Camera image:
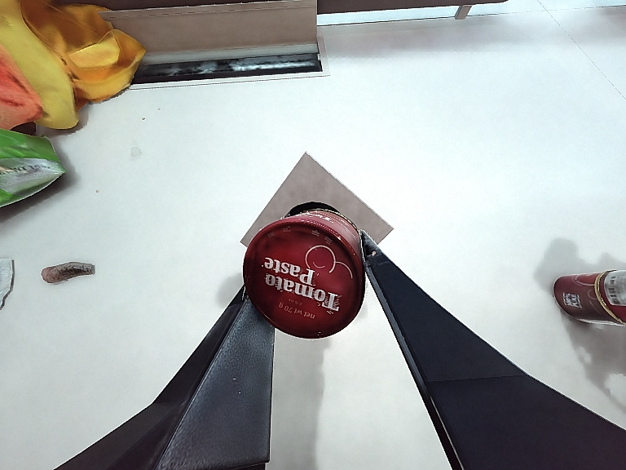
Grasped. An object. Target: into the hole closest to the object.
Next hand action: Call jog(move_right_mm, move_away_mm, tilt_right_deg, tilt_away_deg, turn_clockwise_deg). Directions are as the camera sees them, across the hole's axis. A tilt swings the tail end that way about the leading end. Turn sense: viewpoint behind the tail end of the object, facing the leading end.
jog(-5.7, 3.1, 10, 4, 0)
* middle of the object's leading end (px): [319, 254]
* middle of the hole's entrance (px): [314, 237]
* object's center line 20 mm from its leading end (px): [310, 266]
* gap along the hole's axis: 39 mm
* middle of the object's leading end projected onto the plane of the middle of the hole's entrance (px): [322, 235]
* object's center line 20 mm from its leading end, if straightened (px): [317, 270]
